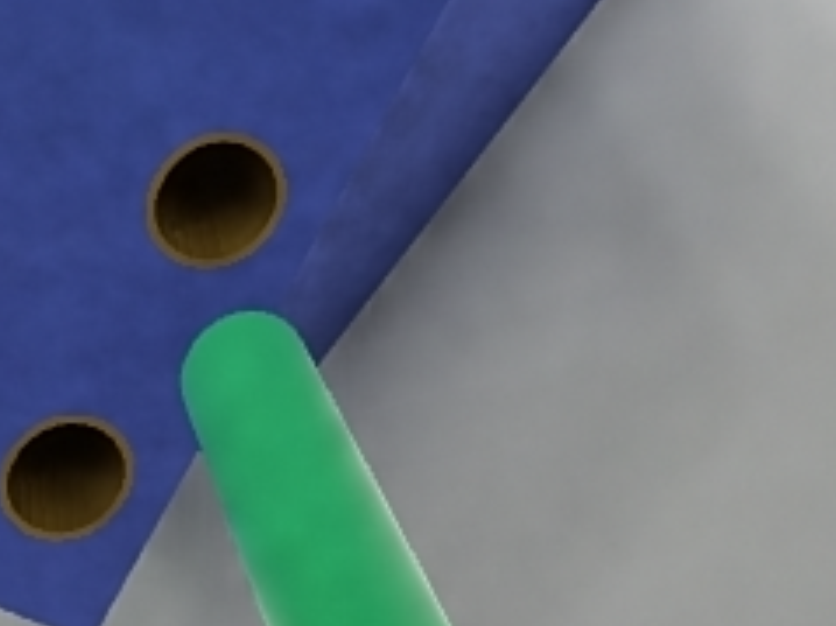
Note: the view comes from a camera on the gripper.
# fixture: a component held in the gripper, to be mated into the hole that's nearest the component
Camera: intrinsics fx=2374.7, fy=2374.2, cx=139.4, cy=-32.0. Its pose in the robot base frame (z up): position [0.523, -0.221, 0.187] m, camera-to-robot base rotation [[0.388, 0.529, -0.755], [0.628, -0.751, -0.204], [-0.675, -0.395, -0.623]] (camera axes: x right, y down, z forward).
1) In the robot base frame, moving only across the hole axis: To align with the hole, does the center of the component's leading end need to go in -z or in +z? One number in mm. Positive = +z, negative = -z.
-3
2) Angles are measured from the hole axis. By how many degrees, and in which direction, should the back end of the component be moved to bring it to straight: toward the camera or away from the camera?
5°, away from the camera
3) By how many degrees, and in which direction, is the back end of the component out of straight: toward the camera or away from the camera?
5°, toward the camera
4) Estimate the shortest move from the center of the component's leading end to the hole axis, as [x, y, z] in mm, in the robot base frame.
[1.5, -1.7, -3.2]
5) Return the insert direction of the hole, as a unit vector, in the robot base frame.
[-0.91, 0.00, -0.42]
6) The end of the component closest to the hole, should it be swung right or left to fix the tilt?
It should be swung right.
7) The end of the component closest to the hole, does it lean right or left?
It leans left.
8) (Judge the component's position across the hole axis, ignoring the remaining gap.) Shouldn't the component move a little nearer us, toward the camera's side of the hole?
No
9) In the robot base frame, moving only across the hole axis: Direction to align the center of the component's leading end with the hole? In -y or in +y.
-y
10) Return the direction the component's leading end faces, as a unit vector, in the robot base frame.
[-0.89, -0.11, -0.45]
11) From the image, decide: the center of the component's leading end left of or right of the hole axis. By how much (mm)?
1 mm left
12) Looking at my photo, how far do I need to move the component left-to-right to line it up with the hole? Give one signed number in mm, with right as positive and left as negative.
+1 mm
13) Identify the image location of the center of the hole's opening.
(215, 201)
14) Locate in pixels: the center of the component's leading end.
(244, 374)
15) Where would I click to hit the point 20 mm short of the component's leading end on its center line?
(299, 509)
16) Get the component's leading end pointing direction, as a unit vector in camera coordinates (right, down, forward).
[-0.11, -0.21, 0.97]
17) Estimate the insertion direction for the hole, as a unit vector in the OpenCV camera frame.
[-0.07, -0.31, 0.95]
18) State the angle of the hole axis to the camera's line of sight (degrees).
24
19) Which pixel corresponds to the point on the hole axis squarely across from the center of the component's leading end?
(268, 422)
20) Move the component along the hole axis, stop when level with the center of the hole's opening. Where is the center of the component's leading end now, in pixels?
(195, 159)
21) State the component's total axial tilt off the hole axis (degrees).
6
